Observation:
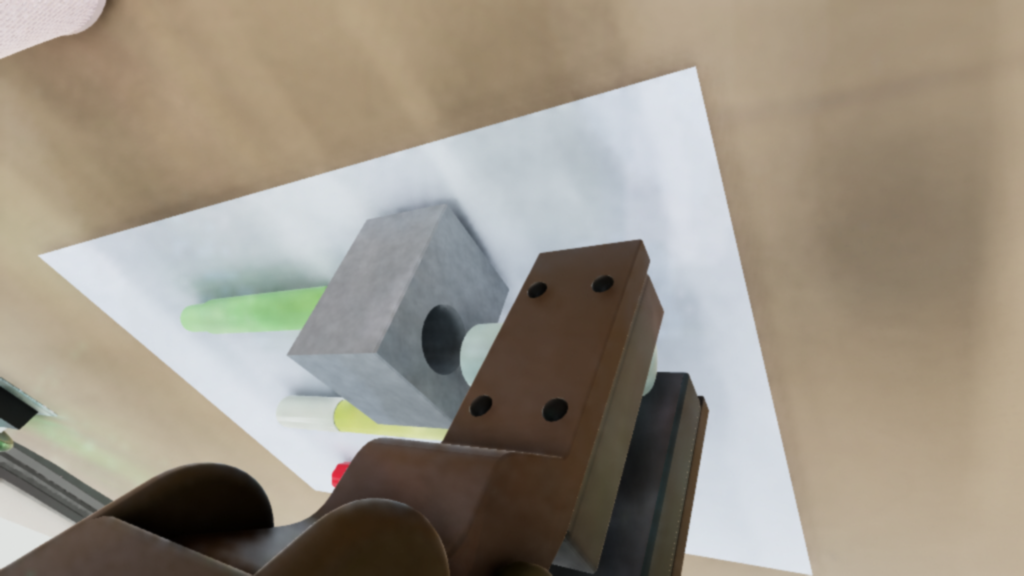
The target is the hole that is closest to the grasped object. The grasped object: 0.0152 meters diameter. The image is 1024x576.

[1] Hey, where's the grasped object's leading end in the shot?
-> (481, 357)
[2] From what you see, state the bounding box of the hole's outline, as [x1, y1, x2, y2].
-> [421, 304, 465, 374]
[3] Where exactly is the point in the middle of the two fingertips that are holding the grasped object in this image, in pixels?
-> (627, 344)
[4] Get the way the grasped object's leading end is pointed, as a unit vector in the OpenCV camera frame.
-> [-0.82, 0.08, 0.57]
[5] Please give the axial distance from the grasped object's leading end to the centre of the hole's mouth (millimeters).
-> 10.2 mm
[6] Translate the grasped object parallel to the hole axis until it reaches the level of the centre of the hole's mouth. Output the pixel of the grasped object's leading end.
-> (445, 358)
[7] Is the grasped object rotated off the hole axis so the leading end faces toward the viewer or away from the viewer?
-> Away
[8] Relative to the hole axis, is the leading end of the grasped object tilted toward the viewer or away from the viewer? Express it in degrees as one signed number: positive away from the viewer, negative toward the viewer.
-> +4
